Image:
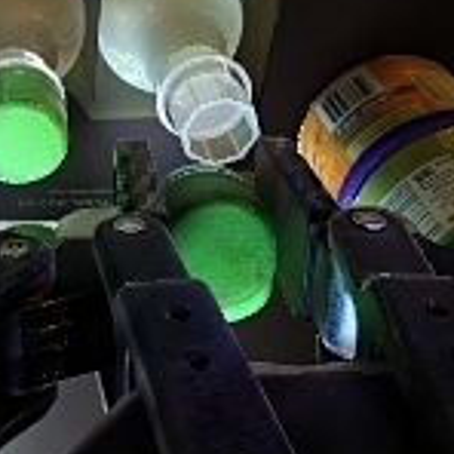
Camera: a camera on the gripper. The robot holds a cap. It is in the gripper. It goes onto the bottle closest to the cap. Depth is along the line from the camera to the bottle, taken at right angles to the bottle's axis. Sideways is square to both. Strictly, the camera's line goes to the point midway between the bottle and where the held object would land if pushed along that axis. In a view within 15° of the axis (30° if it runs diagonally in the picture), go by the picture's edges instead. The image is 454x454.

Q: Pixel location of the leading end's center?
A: (201, 221)
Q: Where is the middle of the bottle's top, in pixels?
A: (220, 132)
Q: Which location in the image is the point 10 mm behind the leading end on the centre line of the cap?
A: (209, 239)
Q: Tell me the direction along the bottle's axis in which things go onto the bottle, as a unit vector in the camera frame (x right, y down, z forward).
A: [-0.08, -0.49, 0.87]
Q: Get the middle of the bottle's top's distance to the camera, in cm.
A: 21.0 cm
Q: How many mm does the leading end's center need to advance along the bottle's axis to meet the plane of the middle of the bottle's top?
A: 36.7 mm
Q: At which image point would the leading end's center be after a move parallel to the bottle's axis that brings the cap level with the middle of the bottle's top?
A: (168, 131)
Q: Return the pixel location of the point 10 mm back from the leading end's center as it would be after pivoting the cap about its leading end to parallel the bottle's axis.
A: (212, 252)
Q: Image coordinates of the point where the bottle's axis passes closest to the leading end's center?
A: (262, 222)
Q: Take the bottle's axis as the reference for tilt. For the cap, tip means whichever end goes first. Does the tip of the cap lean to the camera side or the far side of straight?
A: It leans to the far side, by 17°.
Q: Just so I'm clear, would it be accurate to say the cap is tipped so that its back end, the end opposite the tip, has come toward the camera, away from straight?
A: Yes
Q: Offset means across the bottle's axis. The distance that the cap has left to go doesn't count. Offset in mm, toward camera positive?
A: 6.3 mm
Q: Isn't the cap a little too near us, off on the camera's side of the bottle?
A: Yes
